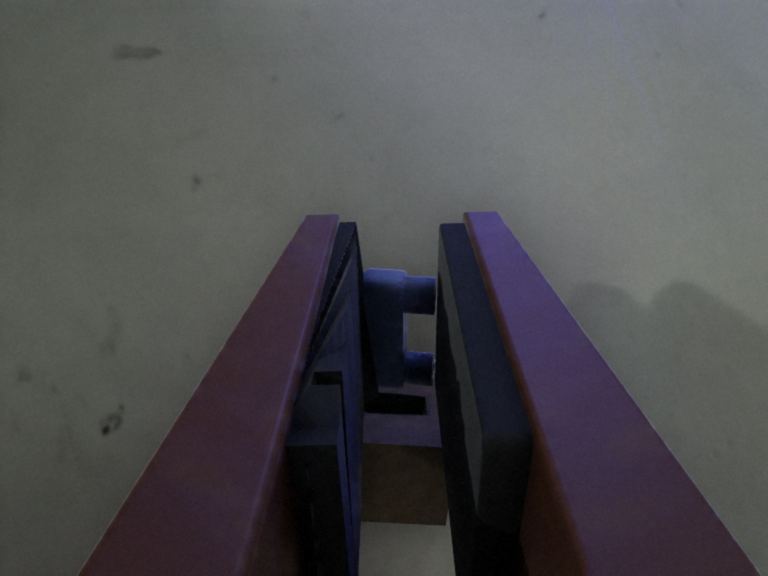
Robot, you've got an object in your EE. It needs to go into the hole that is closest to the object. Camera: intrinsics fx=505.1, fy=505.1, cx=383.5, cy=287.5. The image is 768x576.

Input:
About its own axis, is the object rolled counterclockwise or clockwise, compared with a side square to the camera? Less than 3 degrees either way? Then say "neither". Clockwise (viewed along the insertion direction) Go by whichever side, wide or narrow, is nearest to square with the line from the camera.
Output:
Clockwise
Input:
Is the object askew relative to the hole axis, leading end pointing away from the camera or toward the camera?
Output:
Away
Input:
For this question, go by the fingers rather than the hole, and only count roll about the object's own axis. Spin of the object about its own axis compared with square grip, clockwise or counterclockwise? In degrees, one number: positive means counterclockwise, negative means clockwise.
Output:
-8
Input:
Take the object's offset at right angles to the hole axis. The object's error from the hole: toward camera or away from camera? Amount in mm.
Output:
Toward camera, 7.6 mm.
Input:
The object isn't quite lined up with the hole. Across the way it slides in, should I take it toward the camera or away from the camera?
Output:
away
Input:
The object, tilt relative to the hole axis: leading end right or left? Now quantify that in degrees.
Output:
Right, 5 degrees
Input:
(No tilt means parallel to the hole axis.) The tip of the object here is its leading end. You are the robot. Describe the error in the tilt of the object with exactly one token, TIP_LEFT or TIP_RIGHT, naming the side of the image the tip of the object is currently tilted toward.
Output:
TIP_RIGHT
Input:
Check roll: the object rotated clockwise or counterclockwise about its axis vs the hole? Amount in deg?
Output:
Clockwise, 10 degrees
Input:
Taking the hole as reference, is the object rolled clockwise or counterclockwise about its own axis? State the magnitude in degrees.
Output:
Clockwise, 10 degrees
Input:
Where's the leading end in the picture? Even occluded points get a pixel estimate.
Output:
[399, 381]
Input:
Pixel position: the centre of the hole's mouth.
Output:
[394, 403]
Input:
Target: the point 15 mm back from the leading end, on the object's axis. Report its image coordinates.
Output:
[397, 297]
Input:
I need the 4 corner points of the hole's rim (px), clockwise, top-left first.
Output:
[363, 391], [424, 395], [428, 416], [362, 412]
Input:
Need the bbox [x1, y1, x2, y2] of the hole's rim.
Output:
[362, 391, 428, 416]
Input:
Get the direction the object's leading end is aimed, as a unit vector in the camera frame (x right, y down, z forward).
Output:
[0.03, 0.84, 0.54]
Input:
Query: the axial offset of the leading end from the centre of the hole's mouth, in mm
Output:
9.0 mm
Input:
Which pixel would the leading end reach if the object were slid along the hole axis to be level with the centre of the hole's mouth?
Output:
[394, 432]
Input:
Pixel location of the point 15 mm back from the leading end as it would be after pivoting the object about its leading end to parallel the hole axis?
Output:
[409, 287]
